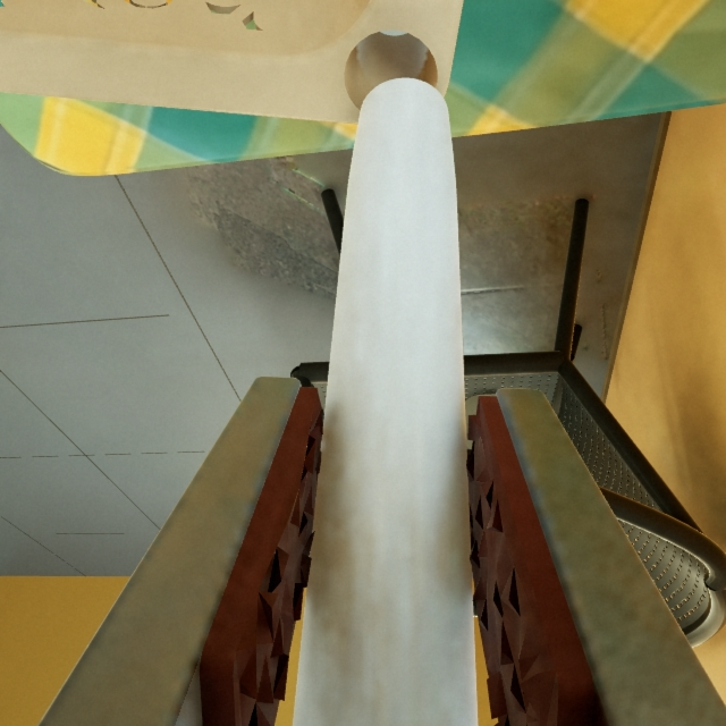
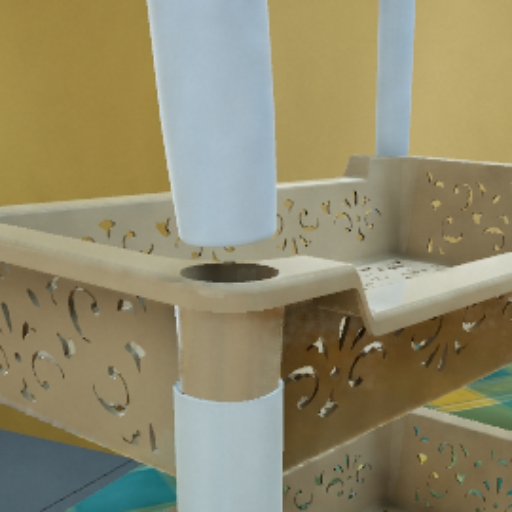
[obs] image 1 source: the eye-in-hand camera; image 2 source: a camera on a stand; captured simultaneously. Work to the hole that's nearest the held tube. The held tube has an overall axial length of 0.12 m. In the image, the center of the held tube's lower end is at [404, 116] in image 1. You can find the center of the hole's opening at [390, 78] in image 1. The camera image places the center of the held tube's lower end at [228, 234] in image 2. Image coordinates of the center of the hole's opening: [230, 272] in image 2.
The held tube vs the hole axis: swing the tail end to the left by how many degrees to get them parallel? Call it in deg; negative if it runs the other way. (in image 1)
1
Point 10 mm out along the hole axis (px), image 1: [388, 108]
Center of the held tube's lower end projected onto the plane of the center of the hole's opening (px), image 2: [229, 277]
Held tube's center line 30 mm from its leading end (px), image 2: [211, 39]
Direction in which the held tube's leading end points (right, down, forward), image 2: [0.02, 0.95, 0.30]

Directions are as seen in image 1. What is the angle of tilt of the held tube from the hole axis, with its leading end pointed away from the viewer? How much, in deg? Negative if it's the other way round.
-7

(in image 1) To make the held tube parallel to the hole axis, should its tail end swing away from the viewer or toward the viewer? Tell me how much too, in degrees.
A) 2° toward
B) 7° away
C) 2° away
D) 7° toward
D
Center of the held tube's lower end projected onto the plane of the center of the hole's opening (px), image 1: [404, 95]

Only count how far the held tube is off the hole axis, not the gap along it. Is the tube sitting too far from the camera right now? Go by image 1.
Yes

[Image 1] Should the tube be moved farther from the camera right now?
No
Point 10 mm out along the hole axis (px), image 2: [229, 212]

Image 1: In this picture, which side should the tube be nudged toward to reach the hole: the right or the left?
It should be nudged toward the left.
